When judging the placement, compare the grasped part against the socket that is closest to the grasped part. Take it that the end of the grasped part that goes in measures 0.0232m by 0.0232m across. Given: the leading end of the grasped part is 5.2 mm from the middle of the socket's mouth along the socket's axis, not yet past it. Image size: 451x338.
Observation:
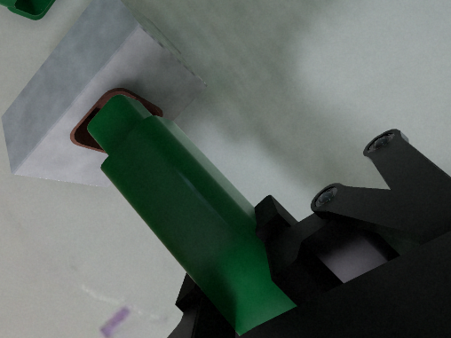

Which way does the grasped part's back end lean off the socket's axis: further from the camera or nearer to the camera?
further
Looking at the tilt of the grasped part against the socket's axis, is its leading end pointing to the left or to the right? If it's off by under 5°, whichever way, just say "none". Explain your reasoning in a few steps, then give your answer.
Leading end at (113, 114)
50 mm back along its center line: (218, 231)
If it were straight, that would be at (184, 250)
The difference has a component of 42.1 px to the right
At about 3.84 px/mm, that's 42.1 / 3.84 = 11.0 mm
Its back end leans asin(11.0 / 50) = 13° that way, so its leading end points to the left
So: left
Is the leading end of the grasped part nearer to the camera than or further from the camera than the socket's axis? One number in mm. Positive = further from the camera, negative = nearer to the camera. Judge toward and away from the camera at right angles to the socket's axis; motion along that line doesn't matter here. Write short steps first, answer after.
Leading end at (113, 114), socket at (120, 125)
Gap along the axis ≈ 5.2 mm
Pushed straight in, it lands at (108, 104)
Its miss has a component of 24.1 px nearer to the camera
Scale that way ≈ 2.08 px/mm
Offset = 24.1 / 2.08 = 11.6 mm
So: -11.6
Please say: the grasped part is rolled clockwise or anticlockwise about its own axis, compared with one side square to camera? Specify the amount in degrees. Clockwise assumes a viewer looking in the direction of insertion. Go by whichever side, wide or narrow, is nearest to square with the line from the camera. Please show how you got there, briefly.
Across its leading end, its midline runs from (98, 131) to (130, 96)
Square to the camera, that would run from (93, 130) to (133, 99)
So it's rolled about 20° anticlockwise
So: anticlockwise, 20°
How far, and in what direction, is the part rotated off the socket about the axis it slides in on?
3 degrees clockwise
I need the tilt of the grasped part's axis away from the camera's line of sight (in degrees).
61°
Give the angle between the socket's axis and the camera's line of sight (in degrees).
47°
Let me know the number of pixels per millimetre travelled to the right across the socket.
2.8
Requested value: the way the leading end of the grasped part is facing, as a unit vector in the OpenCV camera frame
[-0.68, -0.71, 0.18]
